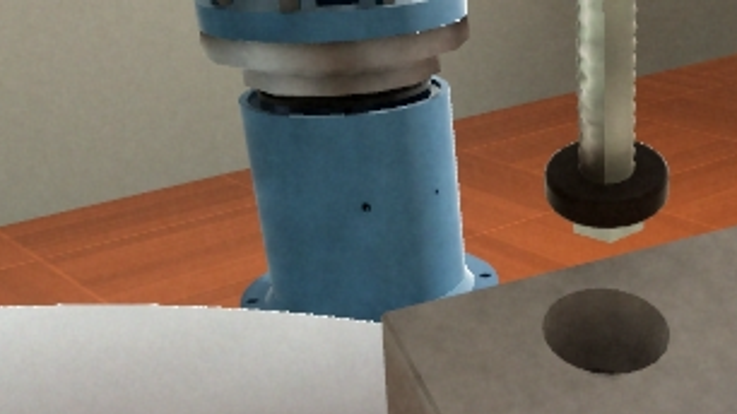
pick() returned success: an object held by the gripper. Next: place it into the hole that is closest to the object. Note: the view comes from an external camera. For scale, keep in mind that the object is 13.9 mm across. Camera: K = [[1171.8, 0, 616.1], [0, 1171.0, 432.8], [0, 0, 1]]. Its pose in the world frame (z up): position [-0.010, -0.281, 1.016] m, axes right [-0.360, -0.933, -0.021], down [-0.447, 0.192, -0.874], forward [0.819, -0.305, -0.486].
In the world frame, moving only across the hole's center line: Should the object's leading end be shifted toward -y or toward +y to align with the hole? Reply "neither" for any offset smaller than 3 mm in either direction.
neither
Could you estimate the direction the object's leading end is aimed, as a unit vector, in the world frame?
[0.28, -0.08, -0.96]
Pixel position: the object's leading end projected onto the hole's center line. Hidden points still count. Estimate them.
(615, 253)
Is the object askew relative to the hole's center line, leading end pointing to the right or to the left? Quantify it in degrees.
6° right
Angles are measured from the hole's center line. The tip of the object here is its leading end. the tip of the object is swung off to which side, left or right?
right
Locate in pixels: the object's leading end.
(607, 220)
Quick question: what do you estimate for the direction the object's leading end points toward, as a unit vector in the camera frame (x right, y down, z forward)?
[0.00, 0.70, 0.72]
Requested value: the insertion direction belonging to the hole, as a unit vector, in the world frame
[0.33, 0.00, -0.95]
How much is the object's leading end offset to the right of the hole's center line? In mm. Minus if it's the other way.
-1.4
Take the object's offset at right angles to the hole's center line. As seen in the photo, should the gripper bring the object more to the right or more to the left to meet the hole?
It should bring it more to the right.
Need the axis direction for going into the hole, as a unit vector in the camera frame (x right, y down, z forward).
[-0.10, 0.68, 0.73]
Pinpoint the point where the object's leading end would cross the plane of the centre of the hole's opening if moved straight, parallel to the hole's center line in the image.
(598, 296)
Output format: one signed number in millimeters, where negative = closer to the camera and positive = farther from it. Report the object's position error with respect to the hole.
6.0
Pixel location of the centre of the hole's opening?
(606, 329)
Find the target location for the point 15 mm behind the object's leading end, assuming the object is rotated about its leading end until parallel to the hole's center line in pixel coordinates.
(620, 105)
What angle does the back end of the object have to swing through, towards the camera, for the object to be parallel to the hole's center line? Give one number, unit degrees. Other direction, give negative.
1
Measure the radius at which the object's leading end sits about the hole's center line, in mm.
6.1
